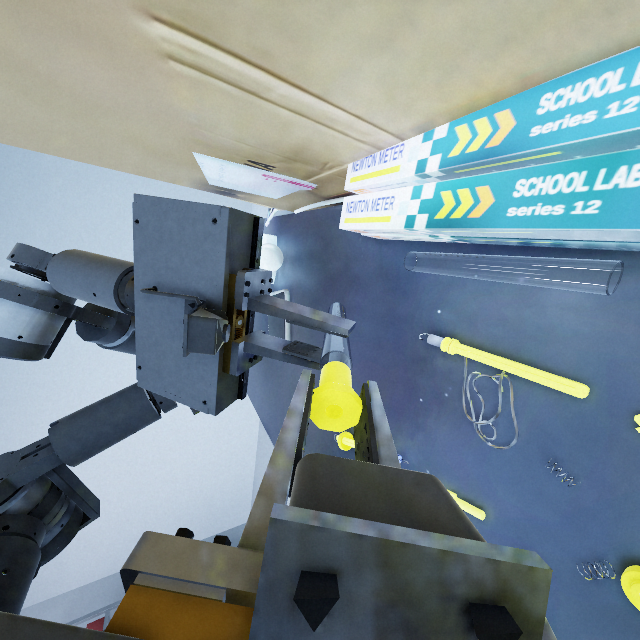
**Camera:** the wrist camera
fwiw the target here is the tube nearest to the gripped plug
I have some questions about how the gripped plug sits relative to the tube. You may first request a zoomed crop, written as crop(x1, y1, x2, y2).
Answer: crop(270, 330, 370, 430)
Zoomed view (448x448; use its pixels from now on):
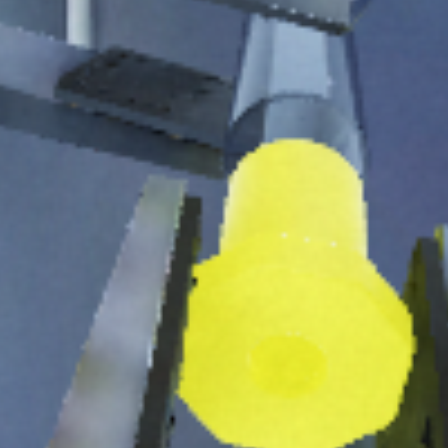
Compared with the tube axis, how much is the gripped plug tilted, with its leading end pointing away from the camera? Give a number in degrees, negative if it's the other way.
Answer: -9
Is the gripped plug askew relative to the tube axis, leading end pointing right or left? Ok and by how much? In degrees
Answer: right, 1 degree
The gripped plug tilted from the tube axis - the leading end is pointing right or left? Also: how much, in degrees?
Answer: right, 1 degree
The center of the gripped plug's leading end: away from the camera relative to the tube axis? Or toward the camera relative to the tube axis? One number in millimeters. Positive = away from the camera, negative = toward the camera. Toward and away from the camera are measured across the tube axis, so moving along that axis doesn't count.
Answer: 0.0
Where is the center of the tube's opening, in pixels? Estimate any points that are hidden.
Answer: (295, 162)
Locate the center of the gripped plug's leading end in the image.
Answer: (295, 195)
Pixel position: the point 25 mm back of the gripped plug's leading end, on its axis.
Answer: (288, 342)
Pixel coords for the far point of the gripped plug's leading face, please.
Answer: (294, 249)
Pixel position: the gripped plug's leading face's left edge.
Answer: (229, 192)
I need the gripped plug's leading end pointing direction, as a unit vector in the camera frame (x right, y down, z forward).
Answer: [0.08, -0.40, 0.91]
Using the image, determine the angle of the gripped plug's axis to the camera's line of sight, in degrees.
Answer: 35 degrees
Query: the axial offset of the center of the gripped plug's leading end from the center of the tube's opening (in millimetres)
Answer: 9.3 mm
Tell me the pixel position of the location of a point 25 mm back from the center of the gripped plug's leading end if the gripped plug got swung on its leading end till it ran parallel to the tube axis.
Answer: (293, 309)
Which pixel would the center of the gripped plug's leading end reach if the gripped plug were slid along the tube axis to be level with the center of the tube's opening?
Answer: (296, 162)
